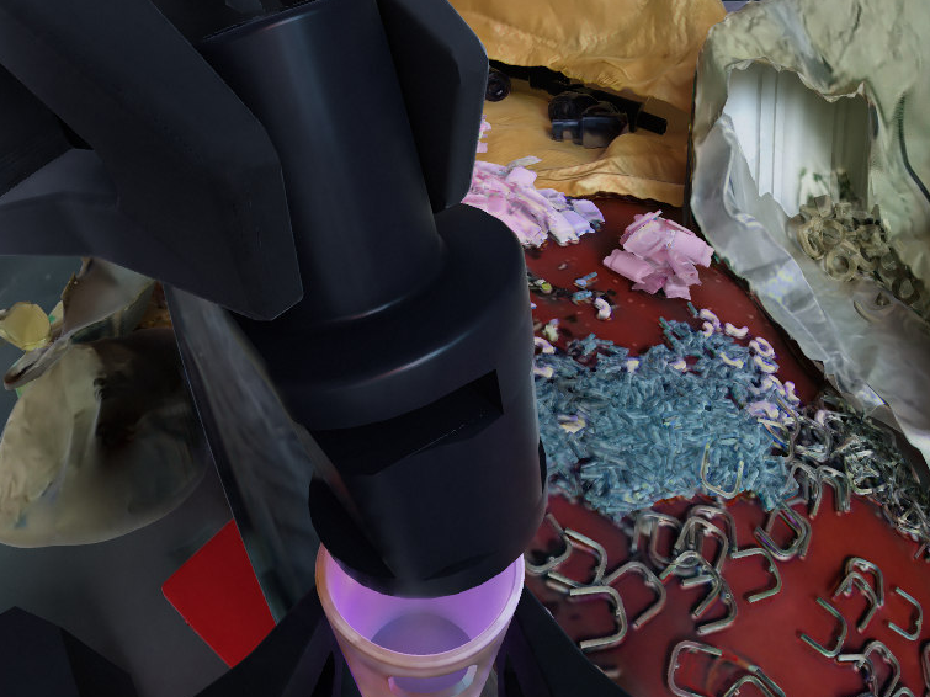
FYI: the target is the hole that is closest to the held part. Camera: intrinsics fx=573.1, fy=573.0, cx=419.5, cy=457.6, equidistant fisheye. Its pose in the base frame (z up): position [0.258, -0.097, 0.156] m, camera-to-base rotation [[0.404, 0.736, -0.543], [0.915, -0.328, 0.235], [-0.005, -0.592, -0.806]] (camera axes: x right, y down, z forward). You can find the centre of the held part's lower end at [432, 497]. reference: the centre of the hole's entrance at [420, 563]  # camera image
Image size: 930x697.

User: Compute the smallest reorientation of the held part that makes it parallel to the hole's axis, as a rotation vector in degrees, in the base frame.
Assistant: [-10, 9, 0]
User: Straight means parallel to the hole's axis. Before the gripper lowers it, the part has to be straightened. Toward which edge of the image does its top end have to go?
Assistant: Right
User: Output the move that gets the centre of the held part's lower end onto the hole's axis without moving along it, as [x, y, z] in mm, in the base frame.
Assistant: [-1.2, -1.2, 0.0]
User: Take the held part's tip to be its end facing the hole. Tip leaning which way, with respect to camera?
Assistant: Toward the camera.
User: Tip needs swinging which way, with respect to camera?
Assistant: Away from the camera.
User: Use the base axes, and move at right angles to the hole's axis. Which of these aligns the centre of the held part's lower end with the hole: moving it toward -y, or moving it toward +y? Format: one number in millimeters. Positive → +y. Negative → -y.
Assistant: -1.2
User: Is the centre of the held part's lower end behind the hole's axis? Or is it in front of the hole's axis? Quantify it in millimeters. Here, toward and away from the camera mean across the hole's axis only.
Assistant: 0.6 mm in front
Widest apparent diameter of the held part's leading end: 230 px
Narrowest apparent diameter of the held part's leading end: 183 px
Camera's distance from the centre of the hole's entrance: 8.5 cm
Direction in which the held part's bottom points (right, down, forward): [0.22, 0.63, 0.75]
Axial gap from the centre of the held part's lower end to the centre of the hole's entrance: 19.1 mm
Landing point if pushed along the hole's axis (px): [430, 567]
